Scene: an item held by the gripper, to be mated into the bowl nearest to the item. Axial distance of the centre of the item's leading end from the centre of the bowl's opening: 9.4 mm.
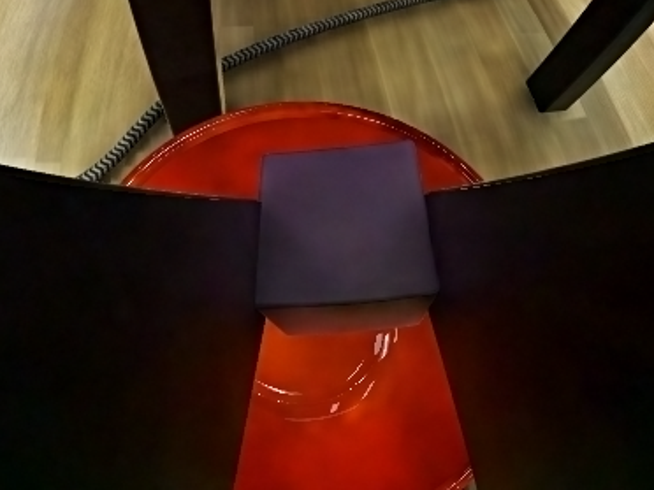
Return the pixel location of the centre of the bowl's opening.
[318, 321]
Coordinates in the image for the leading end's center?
[349, 270]
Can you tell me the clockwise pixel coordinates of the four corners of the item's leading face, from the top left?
[286, 215], [405, 206], [421, 327], [284, 336]
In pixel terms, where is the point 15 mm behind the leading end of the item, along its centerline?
[344, 243]
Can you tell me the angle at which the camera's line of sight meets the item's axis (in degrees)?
18
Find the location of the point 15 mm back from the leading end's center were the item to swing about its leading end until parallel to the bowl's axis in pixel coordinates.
[366, 257]
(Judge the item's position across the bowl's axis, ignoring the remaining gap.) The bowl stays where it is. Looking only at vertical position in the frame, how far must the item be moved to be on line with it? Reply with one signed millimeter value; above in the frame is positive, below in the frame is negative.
-10 mm
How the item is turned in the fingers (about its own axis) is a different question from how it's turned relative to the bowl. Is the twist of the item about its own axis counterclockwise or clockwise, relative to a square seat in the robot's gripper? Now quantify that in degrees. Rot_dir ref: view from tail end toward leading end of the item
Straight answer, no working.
0 degrees
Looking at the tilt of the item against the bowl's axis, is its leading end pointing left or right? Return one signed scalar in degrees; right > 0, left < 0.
13
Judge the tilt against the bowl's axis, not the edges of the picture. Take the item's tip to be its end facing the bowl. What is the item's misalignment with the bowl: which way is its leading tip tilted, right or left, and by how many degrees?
Right, 13 degrees
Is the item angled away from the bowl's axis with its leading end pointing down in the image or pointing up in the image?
down
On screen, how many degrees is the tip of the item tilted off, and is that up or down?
10°, down
